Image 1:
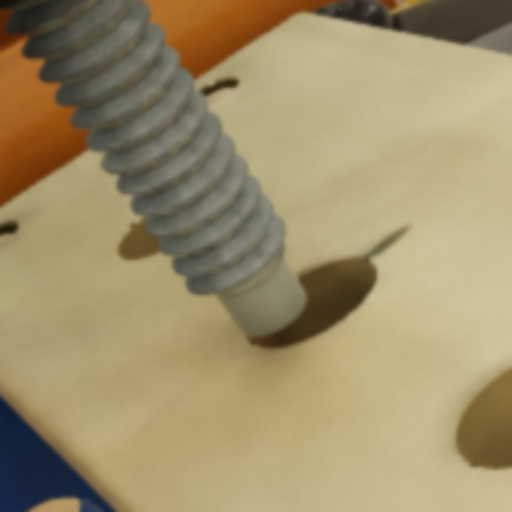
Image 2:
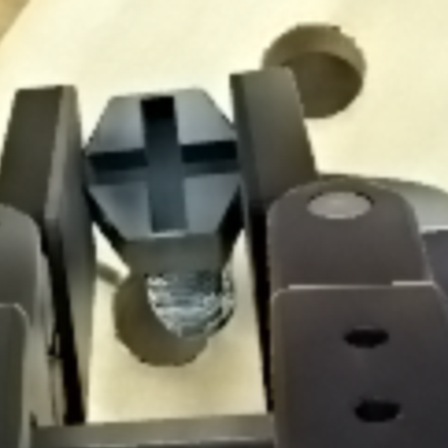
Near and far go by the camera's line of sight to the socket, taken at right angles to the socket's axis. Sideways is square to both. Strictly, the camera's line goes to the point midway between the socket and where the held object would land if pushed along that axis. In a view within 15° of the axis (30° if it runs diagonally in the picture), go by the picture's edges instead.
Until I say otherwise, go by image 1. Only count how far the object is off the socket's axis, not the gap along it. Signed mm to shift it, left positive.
-4 mm
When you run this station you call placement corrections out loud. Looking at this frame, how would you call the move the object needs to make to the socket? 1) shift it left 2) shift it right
2
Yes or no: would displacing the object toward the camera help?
No
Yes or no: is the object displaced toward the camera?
Yes
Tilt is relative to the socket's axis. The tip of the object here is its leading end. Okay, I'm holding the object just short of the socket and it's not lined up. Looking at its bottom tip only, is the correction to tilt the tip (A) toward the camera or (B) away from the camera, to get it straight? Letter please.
A
